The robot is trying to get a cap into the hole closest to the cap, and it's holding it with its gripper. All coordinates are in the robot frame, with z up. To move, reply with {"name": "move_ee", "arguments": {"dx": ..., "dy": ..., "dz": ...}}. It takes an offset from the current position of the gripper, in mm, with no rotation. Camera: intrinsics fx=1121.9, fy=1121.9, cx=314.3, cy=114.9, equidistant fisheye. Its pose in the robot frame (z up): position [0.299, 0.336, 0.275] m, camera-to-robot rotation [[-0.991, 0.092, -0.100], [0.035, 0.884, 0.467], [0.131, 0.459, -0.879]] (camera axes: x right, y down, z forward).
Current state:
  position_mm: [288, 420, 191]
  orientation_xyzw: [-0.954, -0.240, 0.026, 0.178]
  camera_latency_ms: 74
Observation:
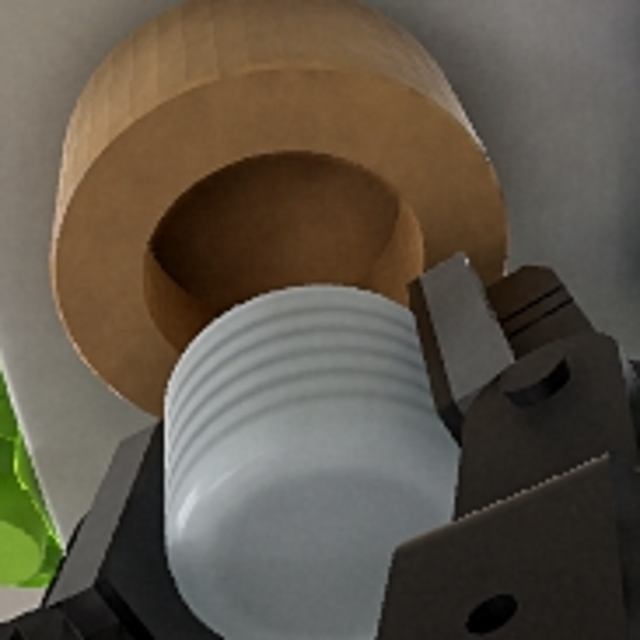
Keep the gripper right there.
{"name": "move_ee", "arguments": {"dx": 0, "dy": 0, "dz": 0}}
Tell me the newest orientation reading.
[-0.954, -0.240, 0.026, 0.178]
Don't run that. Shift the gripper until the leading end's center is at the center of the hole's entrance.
{"name": "move_ee", "arguments": {"dx": 1, "dy": -7, "dz": -15}}
